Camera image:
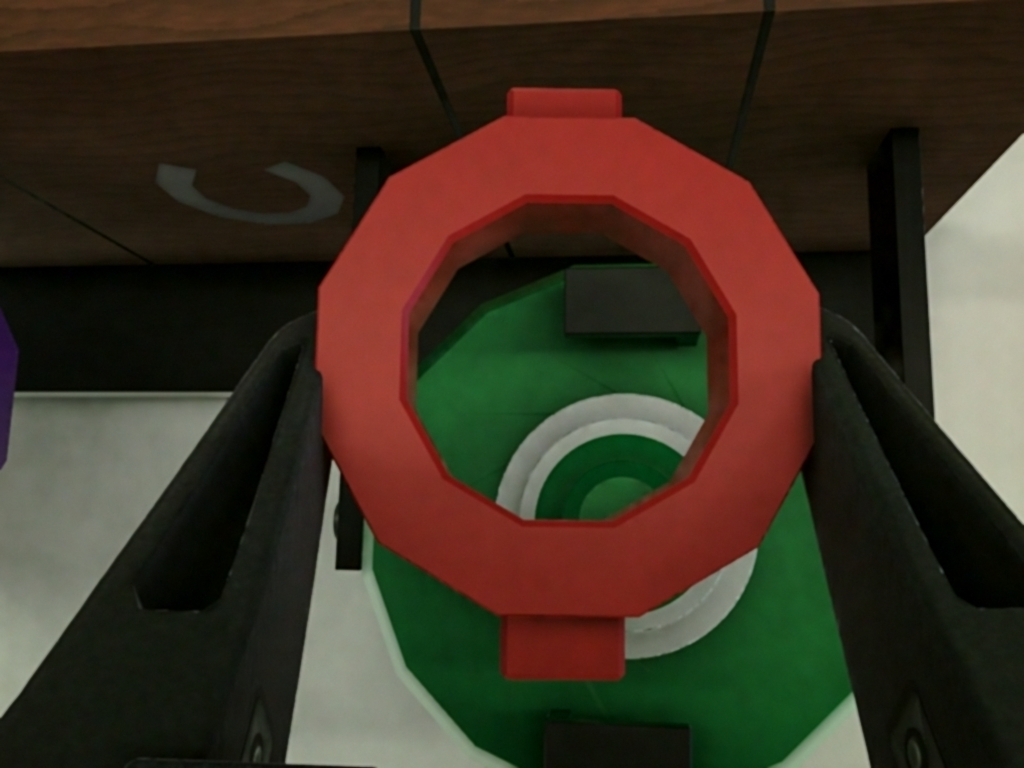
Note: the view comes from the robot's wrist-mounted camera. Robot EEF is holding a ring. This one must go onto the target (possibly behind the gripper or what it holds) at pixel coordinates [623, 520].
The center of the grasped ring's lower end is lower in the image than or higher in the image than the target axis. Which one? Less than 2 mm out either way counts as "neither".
higher
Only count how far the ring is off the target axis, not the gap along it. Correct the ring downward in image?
Yes
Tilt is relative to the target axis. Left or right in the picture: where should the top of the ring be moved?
Left
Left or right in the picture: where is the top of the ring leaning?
Right
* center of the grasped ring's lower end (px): [562, 374]
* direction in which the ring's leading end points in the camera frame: [-0.01, 0.14, 0.99]
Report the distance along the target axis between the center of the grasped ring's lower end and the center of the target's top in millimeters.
Unclear when looking along the axis: roughly 23 to 39 mm. A look from the side would settle it.
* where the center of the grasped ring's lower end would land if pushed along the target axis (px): [573, 401]
